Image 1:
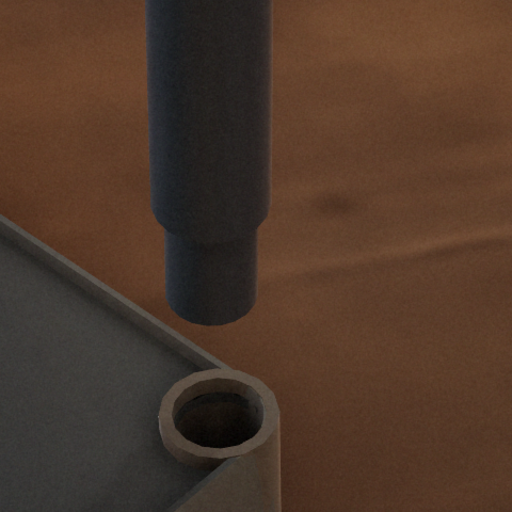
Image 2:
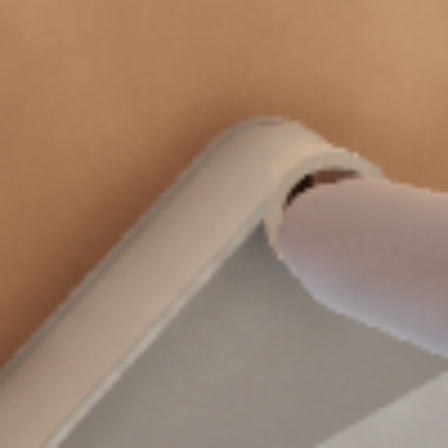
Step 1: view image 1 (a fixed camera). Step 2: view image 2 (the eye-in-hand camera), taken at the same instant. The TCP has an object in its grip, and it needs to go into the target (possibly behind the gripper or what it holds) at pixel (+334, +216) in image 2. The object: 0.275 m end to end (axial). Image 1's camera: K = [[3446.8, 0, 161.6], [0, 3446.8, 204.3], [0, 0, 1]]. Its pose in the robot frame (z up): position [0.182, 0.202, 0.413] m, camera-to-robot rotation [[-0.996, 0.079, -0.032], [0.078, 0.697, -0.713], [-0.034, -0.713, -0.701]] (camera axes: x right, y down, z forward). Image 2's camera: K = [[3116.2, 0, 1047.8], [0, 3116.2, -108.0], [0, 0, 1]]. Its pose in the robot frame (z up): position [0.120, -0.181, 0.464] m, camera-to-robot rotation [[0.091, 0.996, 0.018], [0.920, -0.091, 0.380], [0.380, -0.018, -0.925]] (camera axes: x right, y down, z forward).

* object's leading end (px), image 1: [211, 291]
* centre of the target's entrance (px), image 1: [219, 412]
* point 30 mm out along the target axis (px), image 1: [214, 260]
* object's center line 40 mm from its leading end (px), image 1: [209, 79]
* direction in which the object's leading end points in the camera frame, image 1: [0.02, 0.69, 0.73]
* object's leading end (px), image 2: [329, 235]
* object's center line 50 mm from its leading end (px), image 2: [424, 265]
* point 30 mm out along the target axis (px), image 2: [376, 235]
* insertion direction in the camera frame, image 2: [-0.38, 0.02, 0.92]
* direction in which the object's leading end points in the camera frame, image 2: [-0.41, 0.03, 0.91]
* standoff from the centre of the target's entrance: 0.0202 m
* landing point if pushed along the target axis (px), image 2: [303, 221]
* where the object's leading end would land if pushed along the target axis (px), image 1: [215, 392]

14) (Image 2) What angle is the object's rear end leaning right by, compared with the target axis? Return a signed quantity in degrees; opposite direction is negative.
2

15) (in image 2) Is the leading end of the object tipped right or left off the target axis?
left

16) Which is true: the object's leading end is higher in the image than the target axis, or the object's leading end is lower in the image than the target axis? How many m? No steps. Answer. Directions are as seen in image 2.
lower, 0.0006 m

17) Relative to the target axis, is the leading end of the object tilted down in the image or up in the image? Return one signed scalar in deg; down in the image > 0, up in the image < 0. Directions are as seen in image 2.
1

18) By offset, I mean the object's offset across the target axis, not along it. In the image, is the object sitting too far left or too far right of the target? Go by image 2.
Left

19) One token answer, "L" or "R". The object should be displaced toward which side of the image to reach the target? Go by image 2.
R

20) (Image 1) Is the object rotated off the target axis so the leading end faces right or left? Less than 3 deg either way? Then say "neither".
neither
